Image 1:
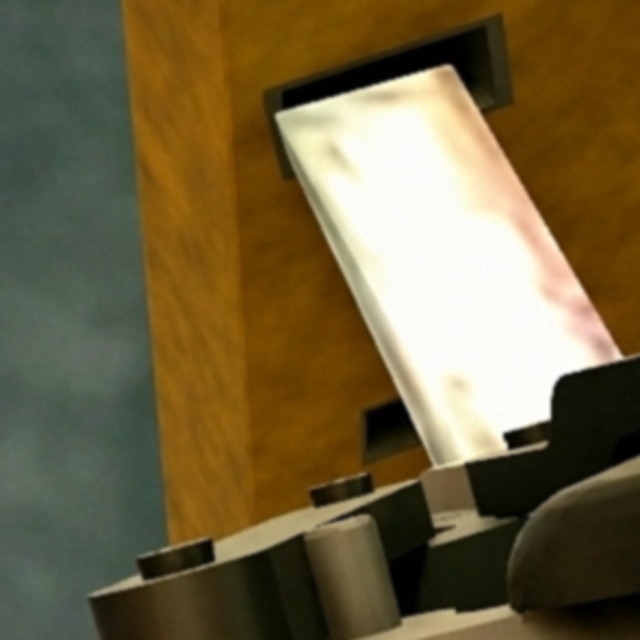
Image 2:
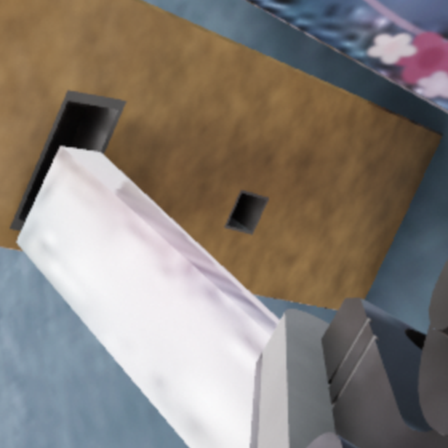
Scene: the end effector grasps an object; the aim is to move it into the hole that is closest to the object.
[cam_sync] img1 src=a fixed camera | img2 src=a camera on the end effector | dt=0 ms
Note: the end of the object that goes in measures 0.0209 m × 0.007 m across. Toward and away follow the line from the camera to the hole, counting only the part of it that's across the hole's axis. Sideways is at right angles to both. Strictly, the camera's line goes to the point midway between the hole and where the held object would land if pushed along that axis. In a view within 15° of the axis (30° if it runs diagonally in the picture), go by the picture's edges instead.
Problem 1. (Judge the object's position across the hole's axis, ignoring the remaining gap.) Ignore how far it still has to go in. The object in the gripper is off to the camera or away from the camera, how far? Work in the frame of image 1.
To the camera, 5 mm.
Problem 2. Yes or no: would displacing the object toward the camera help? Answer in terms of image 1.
No
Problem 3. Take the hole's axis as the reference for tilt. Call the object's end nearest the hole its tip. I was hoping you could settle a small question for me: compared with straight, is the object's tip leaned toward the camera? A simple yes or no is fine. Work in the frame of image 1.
Yes
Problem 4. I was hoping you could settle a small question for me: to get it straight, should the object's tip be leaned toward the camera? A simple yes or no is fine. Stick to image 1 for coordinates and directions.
No
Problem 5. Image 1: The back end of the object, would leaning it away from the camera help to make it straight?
No
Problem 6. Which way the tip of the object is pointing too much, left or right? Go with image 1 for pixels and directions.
It points too much to the right.
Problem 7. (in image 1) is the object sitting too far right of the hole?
no
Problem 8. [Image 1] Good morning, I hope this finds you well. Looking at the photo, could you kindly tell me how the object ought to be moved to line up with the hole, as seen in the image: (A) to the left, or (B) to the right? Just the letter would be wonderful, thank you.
B
